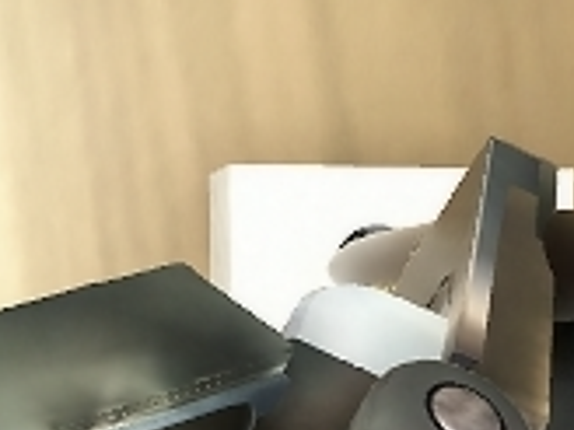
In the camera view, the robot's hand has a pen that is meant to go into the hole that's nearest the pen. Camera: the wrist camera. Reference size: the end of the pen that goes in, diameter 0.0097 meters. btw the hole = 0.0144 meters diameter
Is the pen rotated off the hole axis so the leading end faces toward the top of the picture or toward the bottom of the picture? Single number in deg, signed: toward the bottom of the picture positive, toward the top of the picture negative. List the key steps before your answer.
Leading end at (343, 269)
50 mm back along its center line: (411, 267)
If it were straight, that would be at (409, 278)
The difference has a component of 10.4 px toward the top of the picture
At about 8.01 px/mm, that's 10.4 / 8.01 = 1.3 mm
Its rear end leans asin(1.3 / 50) = 1° that way, so its leading end points toward the bottom of the picture
Answer: +1
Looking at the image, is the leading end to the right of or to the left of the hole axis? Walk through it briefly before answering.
Leading end at (343, 269), hole at (377, 269)
Gap along the axis ≈ 2.1 mm
Pushed straight in, it lands at (341, 268)
Its miss has a component of 36.7 px left
Scale that way ≈ 6.18 px/mm
Offset = 36.7 / 6.18 = 5.9 mm
Answer: Left
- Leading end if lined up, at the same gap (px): (380, 270)
